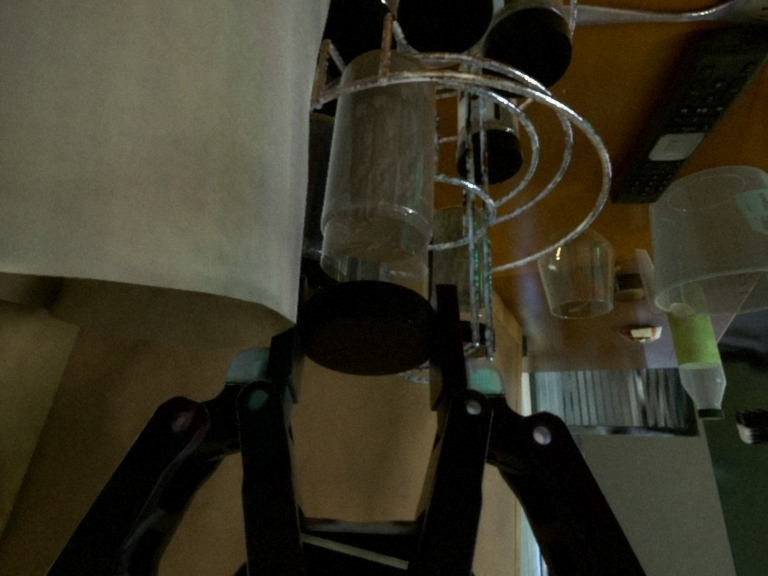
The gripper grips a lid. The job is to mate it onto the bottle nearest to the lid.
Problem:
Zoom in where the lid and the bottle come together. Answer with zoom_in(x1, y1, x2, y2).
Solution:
zoom_in(260, 190, 530, 460)
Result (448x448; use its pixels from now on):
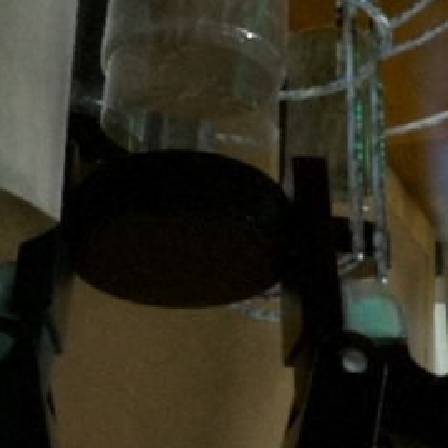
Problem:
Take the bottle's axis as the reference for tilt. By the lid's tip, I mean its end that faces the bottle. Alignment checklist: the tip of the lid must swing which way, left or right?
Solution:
right
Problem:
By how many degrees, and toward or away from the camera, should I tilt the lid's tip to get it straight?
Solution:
13 degrees, toward the camera.
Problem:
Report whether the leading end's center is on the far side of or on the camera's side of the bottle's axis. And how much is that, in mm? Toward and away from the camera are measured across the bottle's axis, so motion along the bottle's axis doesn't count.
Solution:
Camera's side, 3.1 mm
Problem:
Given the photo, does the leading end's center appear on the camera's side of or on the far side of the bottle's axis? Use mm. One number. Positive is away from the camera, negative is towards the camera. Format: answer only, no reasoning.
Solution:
-3.1
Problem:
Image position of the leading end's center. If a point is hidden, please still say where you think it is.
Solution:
(181, 211)
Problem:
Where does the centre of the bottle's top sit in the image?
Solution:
(192, 85)
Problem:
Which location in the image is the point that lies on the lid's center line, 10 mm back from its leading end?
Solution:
(179, 254)
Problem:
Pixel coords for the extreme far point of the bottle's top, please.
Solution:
(190, 119)
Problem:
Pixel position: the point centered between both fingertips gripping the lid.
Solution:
(183, 170)
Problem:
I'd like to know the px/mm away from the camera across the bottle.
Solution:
2.1
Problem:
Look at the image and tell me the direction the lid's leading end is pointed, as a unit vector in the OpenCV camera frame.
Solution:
[0.02, -0.82, 0.57]
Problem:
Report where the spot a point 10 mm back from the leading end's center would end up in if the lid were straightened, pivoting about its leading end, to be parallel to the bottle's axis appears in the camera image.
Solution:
(177, 258)
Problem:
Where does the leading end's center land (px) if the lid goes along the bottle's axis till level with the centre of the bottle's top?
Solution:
(191, 78)
